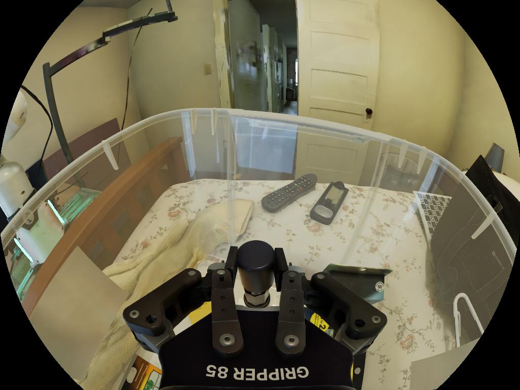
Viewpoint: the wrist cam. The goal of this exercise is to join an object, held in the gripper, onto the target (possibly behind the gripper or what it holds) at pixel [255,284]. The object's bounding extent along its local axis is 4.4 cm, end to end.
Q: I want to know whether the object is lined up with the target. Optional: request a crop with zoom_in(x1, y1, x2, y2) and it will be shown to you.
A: zoom_in(210, 230, 310, 330)
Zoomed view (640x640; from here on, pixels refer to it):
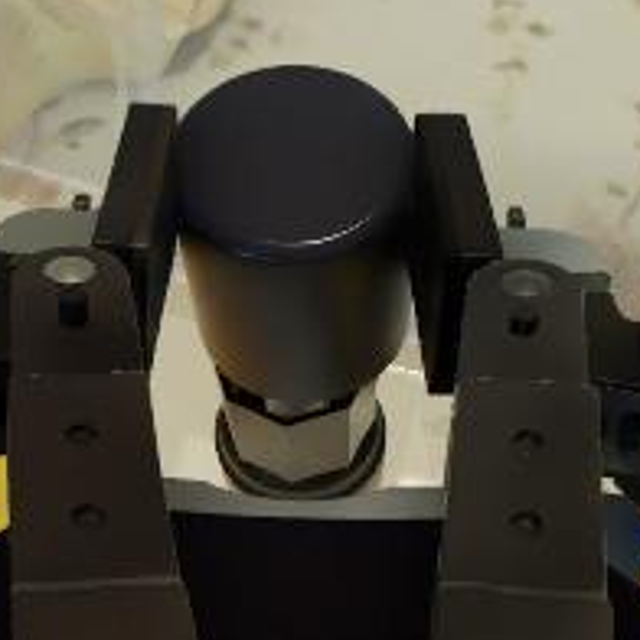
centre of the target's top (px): [293, 350]
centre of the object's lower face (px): [303, 309]
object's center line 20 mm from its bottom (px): [298, 245]
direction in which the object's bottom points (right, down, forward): [0.03, 0.82, 0.56]
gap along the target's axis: 12.7 mm
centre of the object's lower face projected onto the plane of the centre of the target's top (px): [305, 340]
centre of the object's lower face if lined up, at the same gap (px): [290, 320]
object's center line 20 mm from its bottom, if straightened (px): [299, 253]

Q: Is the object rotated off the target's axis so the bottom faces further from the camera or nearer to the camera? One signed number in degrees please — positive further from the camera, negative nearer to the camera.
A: -4

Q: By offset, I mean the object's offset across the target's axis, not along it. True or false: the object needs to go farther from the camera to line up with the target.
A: False

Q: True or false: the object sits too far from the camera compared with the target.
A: True

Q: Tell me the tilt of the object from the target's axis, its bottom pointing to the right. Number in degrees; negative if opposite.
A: 0
